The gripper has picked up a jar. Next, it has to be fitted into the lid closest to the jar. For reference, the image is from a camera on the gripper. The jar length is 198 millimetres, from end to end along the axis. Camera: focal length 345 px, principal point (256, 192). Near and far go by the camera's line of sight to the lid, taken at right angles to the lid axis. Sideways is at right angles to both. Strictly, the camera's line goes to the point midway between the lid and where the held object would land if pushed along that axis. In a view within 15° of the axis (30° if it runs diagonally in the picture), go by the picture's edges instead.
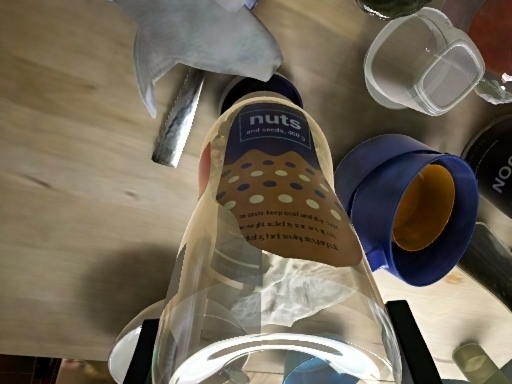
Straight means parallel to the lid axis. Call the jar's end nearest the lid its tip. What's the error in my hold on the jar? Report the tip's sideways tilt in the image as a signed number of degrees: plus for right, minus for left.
10°
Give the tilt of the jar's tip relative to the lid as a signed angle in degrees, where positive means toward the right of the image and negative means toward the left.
+10°
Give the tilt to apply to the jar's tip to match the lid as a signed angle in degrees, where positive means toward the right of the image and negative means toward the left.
-10°
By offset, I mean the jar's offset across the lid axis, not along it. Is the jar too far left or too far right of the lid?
left
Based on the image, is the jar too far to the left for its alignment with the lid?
Yes
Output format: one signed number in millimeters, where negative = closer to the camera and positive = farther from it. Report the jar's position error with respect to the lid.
6.3
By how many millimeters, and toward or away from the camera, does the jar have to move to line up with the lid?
6.3 mm toward the camera.
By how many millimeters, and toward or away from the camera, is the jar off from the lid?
6.3 mm away from the camera.
